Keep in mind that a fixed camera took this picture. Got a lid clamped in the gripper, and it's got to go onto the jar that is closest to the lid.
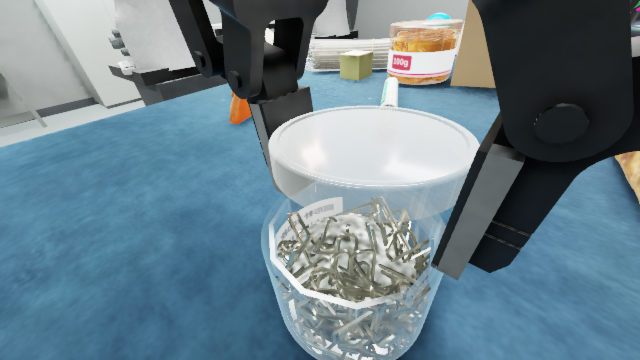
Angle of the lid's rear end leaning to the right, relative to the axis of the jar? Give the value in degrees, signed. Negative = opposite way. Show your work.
Bottom at (365, 159)
10 mm back along its center line: (367, 128)
If it were straight, that would be at (367, 129)
The difference has a component of 0.5 px to the right
At about 3.55 px/mm, that's 0.5 / 3.55 = 0.1 mm
Its rear end leans asin(0.1 / 10) = 1° that way, so its bottom points to the left
Answer: 1
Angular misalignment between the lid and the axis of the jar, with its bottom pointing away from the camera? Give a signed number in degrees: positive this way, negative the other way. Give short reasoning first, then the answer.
If it were straight, the lid would be seen about 59° from end-on
It's seen about 63° from end-on
Its rear end leans 63 - 59 = 4° further from the camera, so its bottom points nearer to the camera
Answer: -4
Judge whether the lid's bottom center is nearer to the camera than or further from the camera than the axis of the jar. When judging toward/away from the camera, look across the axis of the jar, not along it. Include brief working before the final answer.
Bottom at (365, 159), jar at (350, 224)
Gap along the axis ≈ 14.9 mm
Pushed straight on, it lands at (363, 197)
Its miss has a component of 27.7 px further from the camera
Scale that way ≈ 2.1 px/mm
Offset = 27.7 / 2.1 = 13.2 mm
Answer: Further
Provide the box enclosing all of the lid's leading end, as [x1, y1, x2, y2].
[273, 127, 471, 223]
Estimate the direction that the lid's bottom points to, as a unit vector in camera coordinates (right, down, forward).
[0.04, 0.84, 0.53]
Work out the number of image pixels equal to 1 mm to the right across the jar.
3.3
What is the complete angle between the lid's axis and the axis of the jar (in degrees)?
3 degrees
